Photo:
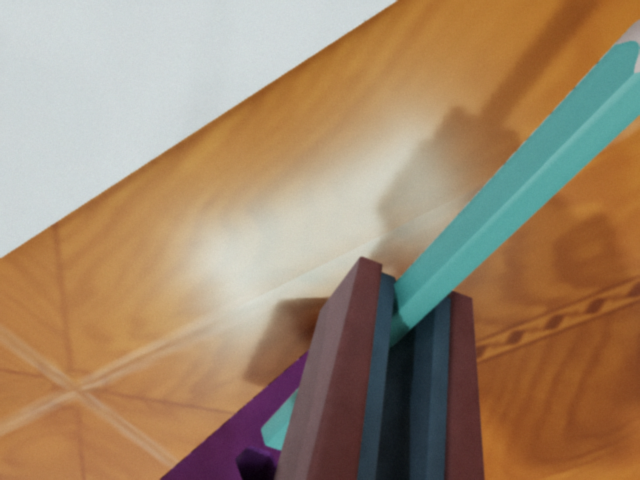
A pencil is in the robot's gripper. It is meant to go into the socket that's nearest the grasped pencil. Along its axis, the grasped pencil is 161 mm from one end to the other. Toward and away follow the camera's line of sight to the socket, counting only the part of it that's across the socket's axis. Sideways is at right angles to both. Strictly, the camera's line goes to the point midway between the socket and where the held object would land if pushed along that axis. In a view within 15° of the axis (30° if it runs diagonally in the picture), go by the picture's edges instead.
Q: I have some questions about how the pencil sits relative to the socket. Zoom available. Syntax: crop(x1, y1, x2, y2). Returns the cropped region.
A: crop(200, 360, 320, 480)
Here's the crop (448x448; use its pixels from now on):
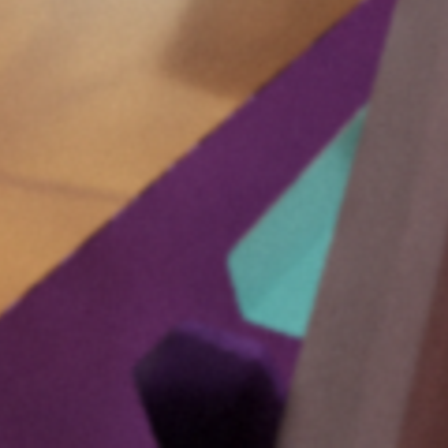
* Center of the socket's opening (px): (214, 396)
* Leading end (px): (283, 278)
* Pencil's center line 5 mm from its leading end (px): (305, 255)
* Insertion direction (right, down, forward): [-0.35, 0.71, 0.61]
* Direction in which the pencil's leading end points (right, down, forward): [-0.36, 0.53, 0.77]
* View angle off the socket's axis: 35°
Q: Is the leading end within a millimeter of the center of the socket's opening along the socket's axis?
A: No
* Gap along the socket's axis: 20 mm
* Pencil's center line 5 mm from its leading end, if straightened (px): (305, 239)
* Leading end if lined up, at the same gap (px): (297, 250)
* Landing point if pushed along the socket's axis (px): (200, 424)
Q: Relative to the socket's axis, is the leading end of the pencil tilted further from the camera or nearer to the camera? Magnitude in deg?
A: Further, 13°
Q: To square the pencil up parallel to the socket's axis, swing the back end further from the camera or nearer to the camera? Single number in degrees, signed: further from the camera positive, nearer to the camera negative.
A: 13
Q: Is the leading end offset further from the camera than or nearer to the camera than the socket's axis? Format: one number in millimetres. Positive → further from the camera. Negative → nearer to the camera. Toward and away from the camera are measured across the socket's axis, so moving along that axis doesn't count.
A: -3
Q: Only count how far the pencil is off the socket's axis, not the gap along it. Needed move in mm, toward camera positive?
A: -3 mm
